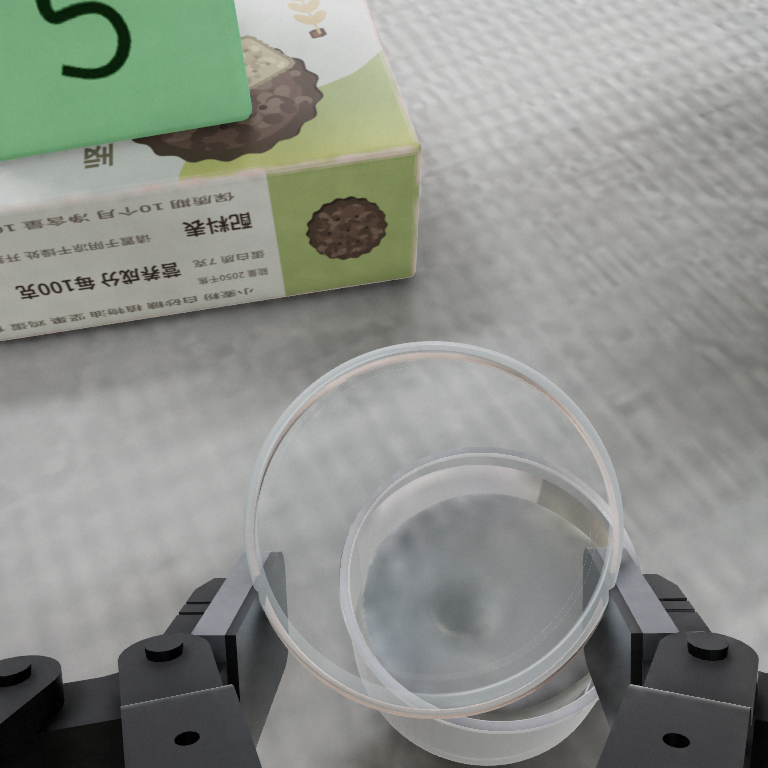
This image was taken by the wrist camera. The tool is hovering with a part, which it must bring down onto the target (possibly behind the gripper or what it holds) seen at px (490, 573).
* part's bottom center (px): (431, 520)
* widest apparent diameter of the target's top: 312 px
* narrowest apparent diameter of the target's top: 284 px
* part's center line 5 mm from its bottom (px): (430, 512)
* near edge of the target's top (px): (473, 731)

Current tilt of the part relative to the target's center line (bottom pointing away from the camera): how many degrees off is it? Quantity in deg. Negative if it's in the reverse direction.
+13

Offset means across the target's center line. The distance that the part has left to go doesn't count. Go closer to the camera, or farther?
Farther.

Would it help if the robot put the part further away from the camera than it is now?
Yes

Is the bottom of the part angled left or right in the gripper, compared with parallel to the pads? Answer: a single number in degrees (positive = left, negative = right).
0

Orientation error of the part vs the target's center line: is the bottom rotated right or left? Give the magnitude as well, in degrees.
1° right
